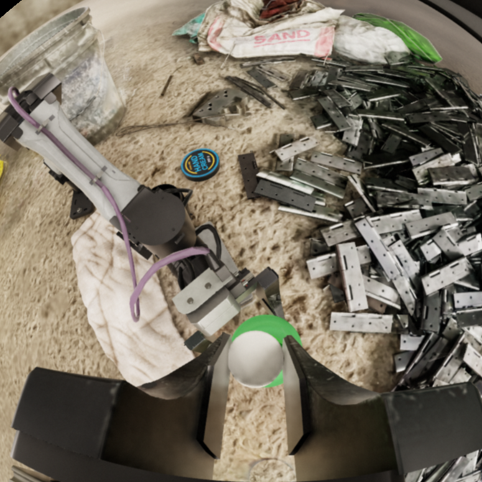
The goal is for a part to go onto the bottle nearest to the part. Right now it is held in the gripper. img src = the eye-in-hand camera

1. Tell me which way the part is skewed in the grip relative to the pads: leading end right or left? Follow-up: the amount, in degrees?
left, 1 degree
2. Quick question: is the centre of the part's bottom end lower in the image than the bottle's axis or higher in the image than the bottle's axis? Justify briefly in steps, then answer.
Leading end at (255, 362), bottle at (268, 355)
Gap along the axis ≈ 5.1 mm
Pushed straight on, it lands at (255, 361)
Its miss has a component of 6.8 px toward the bottom of the picture
Scale that way ≈ 1.67 px/mm
Offset = 6.8 / 1.67 = 4.1 mm
Answer: lower
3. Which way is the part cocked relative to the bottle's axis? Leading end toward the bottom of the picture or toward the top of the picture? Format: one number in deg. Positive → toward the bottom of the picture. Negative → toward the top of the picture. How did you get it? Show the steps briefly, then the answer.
Leading end at (255, 362)
10 mm back along its center line: (255, 359)
If it were straight, that would be at (254, 363)
The difference has a component of 4.2 px toward the top of the picture
At about 1.85 px/mm, that's 4.2 / 1.85 = 2.3 mm
Its back end leans asin(2.3 / 10) = 13° that way, so its leading end points toward the bottom of the picture
Answer: 13
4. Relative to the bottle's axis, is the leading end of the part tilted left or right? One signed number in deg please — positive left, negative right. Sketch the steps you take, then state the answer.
Leading end at (255, 362)
10 mm back along its center line: (255, 359)
If it were straight, that would be at (254, 363)
The difference has a component of 1.0 px right
At about 1.87 px/mm, that's 1.0 / 1.87 = 0.5 mm
Its back end leans asin(0.5 / 10) = 3° that way, so its leading end points left
Answer: 3
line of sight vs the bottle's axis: 3 degrees
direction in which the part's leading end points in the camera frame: [-0.02, 0.39, 0.92]
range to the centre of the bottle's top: 15.7 cm
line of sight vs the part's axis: 10 degrees
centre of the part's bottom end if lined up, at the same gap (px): (269, 355)
